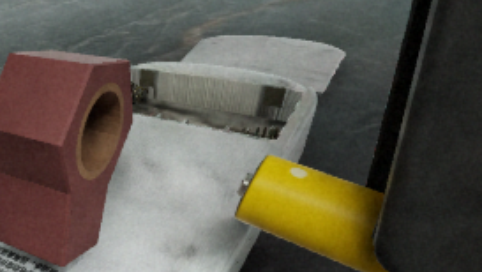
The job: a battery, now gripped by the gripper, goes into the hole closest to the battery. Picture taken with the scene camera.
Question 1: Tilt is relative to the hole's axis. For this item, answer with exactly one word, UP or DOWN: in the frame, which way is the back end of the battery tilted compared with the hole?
DOWN
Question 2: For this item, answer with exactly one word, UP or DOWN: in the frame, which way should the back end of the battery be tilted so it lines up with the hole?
UP
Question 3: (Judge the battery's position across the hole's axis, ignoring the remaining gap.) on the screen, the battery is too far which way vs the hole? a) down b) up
a
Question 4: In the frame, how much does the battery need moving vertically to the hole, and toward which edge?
2.5 mm, toward the top edge
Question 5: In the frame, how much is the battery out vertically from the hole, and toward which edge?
2.5 mm, toward the bottom edge
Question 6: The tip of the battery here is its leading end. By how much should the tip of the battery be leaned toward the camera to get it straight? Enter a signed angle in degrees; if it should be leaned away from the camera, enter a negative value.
-4.0°
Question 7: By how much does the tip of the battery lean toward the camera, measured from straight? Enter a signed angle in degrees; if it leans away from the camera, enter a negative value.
4.0°
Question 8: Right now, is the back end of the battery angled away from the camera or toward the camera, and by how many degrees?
Away from the camera, 4.0 degrees
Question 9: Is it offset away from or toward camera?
Away
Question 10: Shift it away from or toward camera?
Toward
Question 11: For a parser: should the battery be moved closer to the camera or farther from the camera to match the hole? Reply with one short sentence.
It should be moved closer to the camera.
